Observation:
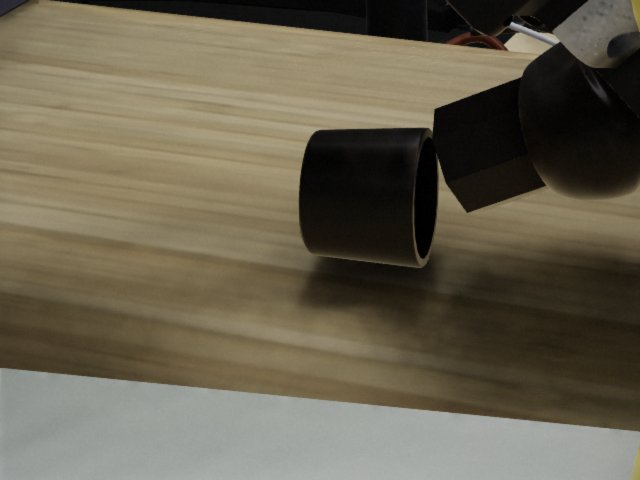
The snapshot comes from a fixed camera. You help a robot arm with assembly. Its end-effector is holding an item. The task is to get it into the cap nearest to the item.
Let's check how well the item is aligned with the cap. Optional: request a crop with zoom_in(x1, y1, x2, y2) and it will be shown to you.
zoom_in(340, 10, 640, 310)
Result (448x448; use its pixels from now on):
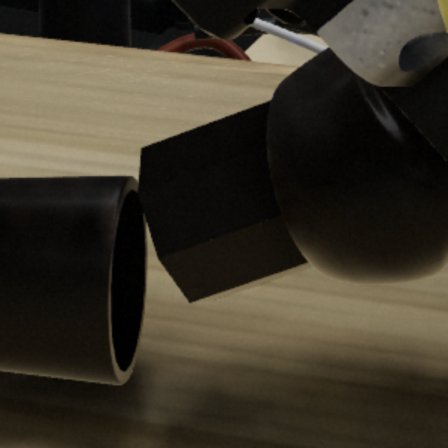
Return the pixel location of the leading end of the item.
[177, 224]
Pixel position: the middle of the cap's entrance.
[128, 280]
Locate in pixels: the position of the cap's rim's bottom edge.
[124, 372]
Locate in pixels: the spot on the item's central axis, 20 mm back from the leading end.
[298, 182]
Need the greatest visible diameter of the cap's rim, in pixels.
182 px
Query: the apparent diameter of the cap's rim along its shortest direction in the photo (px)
34 px
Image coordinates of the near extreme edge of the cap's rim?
[111, 280]
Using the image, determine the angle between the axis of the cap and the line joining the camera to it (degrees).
79.4°
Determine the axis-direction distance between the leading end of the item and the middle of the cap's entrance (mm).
7 mm
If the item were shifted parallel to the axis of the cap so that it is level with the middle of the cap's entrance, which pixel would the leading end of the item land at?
[131, 222]
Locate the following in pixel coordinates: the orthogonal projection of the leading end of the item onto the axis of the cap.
[174, 283]
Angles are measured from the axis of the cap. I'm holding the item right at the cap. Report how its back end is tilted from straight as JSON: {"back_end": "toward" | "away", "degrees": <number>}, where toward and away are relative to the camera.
{"back_end": "toward", "degrees": 12.0}
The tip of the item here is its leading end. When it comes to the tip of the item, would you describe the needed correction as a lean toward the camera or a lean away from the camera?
Toward
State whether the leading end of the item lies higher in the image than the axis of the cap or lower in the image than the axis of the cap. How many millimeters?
higher, 9 mm
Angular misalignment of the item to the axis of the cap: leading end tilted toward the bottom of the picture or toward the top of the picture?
down
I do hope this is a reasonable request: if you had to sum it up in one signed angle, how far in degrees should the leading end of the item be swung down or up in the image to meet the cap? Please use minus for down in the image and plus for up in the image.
+20.7°
